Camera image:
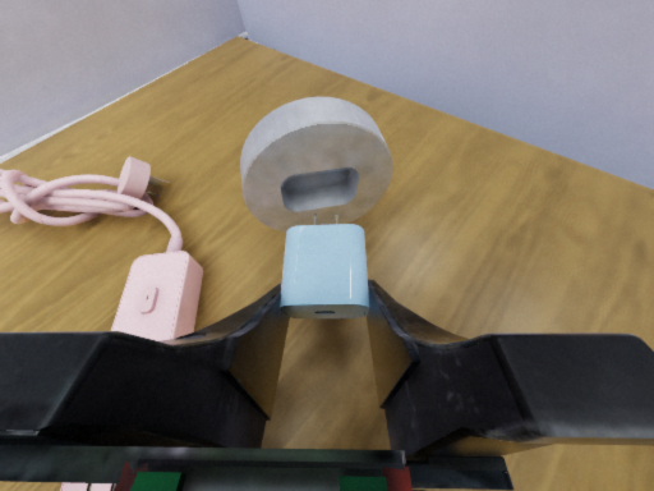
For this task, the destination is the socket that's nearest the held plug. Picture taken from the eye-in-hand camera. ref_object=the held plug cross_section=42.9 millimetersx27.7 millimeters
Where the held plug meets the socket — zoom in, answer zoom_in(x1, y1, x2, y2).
zoom_in(180, 100, 430, 350)
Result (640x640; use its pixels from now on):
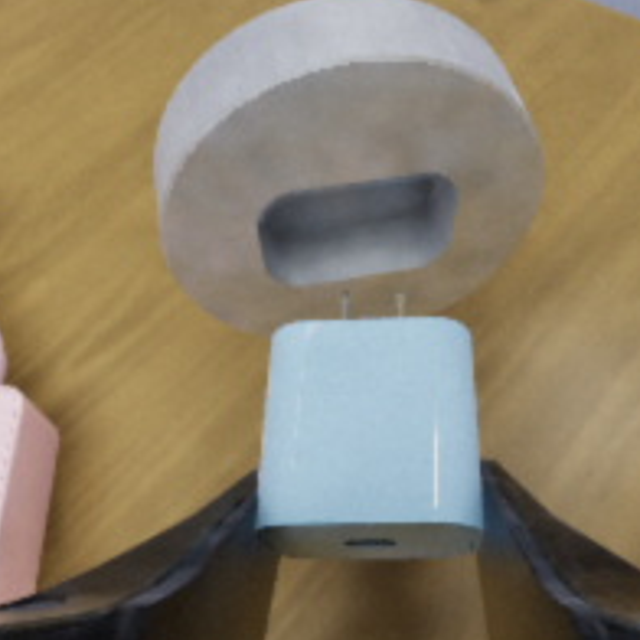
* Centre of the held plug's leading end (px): (373,293)
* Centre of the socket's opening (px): (359,233)
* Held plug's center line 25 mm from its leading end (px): (372,388)
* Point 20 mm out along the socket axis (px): (377,297)
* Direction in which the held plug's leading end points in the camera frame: [0.01, -0.88, 0.48]
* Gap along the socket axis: 16.7 mm
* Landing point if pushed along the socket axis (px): (358,240)

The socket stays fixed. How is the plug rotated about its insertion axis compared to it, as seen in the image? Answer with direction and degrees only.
counterclockwise 6 degrees

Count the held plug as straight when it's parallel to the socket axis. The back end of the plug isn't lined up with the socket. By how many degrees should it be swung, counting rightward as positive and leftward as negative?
+13°

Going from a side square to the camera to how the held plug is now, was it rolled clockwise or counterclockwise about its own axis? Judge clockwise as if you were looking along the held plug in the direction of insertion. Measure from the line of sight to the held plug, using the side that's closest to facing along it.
Counterclockwise

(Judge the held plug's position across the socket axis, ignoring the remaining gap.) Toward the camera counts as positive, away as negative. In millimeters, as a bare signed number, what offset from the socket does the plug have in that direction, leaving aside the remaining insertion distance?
-2.3

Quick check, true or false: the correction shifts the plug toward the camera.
True
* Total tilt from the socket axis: 13°
